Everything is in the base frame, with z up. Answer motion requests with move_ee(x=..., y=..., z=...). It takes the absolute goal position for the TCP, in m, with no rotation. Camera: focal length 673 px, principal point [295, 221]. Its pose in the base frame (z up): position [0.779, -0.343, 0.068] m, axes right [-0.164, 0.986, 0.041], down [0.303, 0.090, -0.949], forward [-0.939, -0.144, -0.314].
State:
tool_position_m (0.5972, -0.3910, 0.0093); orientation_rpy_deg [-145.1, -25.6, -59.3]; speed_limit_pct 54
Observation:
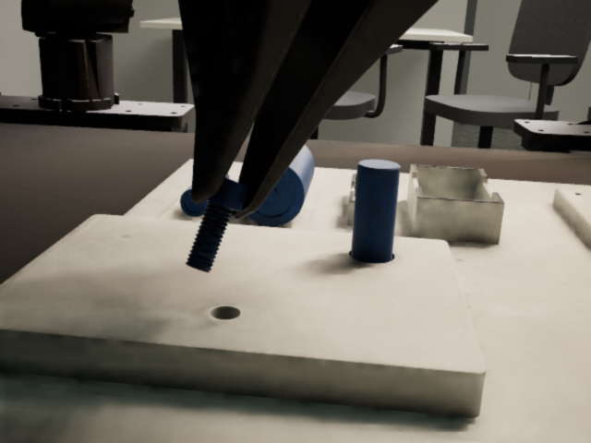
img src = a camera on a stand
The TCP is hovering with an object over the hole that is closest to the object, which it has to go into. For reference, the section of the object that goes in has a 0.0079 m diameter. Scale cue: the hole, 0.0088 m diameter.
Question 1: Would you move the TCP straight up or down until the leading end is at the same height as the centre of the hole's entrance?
move_ee(x=0.5972, y=-0.3910, z=-0.0052)
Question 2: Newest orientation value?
[-145.1, -25.6, -59.3]
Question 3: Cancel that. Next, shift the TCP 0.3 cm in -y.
move_ee(x=0.5972, y=-0.3940, z=0.0093)
